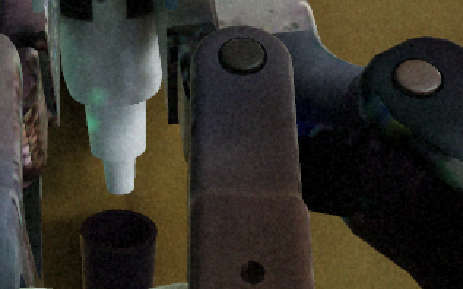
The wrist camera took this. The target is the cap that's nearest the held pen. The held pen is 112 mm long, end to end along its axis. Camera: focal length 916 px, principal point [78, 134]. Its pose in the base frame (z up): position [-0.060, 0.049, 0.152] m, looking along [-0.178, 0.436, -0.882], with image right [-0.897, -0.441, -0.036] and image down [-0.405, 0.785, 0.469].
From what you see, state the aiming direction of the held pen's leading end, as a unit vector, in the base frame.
[-0.51, 0.86, -0.01]
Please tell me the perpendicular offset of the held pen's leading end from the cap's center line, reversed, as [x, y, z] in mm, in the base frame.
[0.2, 0.1, -0.1]
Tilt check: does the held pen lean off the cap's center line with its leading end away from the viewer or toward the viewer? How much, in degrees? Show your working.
If it were straight, the held pen would be seen about 59° from end-on
It's seen about 58° from end-on
Its back end leans 59 - 58 = 1° toward the viewer, so its leading end points away from the viewer
=> away, 1°
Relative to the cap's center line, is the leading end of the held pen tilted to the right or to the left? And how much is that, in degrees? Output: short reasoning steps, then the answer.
Leading end at [120, 187]
30 mm back along its center line: [110, 34]
If it were straight, that would be at [122, 33]
The difference has a component of 11.6 px to the left
At about 6.02 px/mm, that's 11.6 / 6.02 = 1.9 mm
Its back end leans asin(1.9 / 30) = 4° that way, so its leading end points to the right
=> right, 4°
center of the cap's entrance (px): [118, 230]
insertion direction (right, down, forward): [0.01, 0.88, 0.47]
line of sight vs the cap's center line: 56°
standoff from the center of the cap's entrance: 9.4 mm
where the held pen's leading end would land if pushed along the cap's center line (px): [119, 230]
